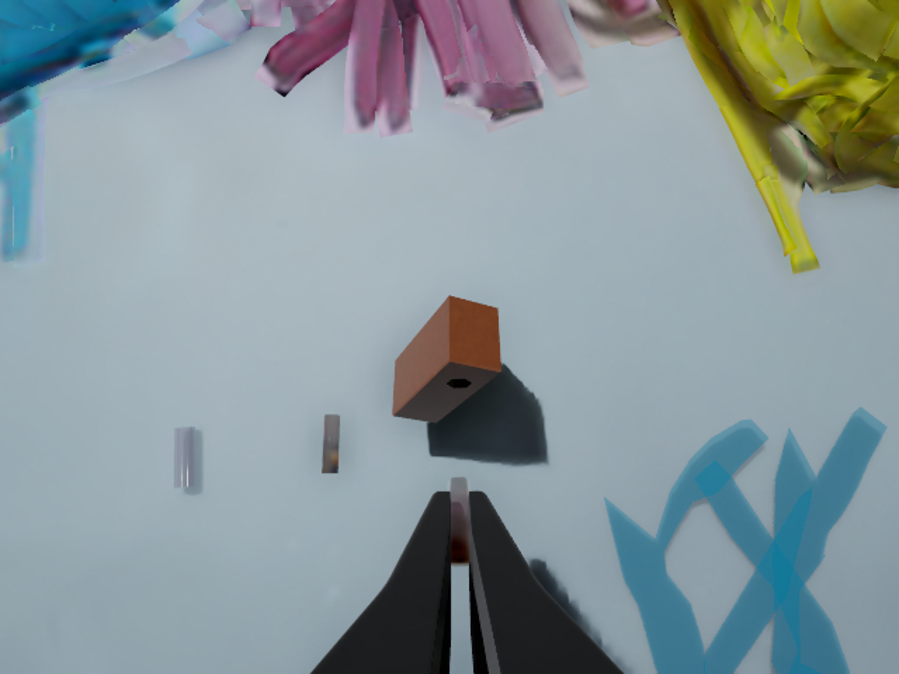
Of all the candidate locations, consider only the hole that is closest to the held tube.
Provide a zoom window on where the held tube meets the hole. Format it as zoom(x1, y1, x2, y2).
zoom(310, 290, 610, 590)
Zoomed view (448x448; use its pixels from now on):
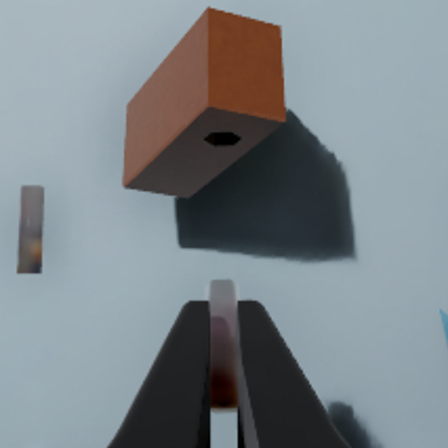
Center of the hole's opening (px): (222, 139)
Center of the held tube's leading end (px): (222, 286)
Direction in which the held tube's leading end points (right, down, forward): [0.00, -0.75, 0.66]
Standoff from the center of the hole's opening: 19.5 mm
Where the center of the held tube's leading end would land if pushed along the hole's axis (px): (221, 160)
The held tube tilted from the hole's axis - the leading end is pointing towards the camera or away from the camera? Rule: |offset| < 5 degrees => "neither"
Away
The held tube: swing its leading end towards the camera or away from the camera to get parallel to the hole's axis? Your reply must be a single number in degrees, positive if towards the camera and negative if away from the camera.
12
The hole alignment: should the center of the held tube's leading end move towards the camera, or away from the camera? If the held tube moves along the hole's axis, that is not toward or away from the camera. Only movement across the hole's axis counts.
Towards
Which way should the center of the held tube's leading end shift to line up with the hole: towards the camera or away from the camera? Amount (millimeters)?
7.9 mm towards
